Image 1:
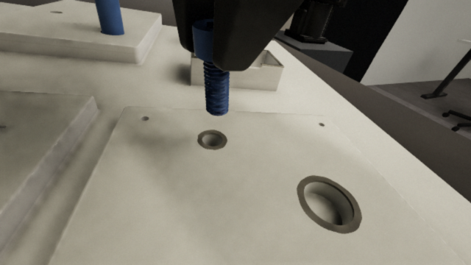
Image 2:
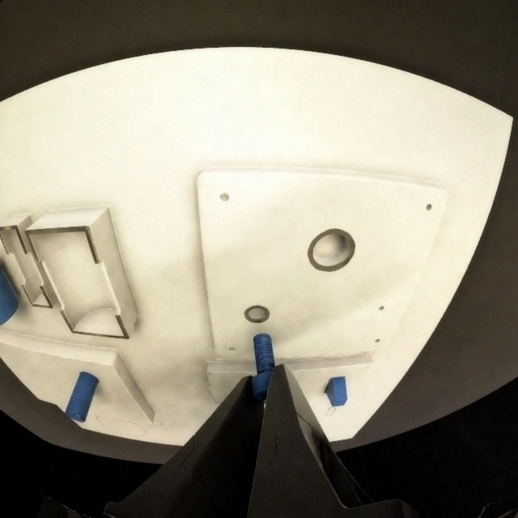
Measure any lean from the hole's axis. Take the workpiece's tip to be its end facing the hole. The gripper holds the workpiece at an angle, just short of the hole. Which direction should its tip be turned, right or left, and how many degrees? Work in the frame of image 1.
Left, 7 degrees
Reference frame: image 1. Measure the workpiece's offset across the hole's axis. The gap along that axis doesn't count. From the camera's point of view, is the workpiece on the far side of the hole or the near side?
The near side
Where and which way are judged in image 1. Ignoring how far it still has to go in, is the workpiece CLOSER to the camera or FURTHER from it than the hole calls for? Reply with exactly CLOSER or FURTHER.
CLOSER
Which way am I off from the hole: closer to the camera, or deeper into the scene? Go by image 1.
Closer to the camera.
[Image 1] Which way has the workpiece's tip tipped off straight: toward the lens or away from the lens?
Away from the lens, by 5°.
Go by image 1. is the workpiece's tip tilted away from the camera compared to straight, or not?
yes
